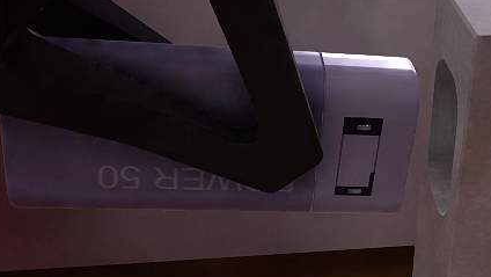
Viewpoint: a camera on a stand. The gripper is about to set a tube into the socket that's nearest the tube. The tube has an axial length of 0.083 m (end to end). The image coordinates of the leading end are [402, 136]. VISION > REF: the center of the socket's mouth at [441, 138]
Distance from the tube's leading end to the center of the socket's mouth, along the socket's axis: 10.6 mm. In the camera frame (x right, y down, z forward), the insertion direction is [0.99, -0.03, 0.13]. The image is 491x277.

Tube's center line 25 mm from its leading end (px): [293, 132]
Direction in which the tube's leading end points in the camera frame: [0.98, 0.05, 0.19]
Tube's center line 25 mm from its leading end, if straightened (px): [292, 140]
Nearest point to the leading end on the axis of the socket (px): [397, 140]
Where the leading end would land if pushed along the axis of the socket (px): [447, 134]

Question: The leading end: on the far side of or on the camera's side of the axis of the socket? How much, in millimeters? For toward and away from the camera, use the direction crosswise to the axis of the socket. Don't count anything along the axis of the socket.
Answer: 6.2 mm to the camera's side

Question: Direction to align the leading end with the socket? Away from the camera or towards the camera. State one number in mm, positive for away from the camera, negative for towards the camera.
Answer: 6.2

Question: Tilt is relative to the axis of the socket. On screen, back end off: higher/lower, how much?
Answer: Higher, 4°

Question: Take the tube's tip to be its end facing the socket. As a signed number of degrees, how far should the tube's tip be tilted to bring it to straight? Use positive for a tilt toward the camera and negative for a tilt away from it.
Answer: +4°

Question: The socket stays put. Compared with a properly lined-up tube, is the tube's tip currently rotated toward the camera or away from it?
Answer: The tip is rotated 4° away from the camera.
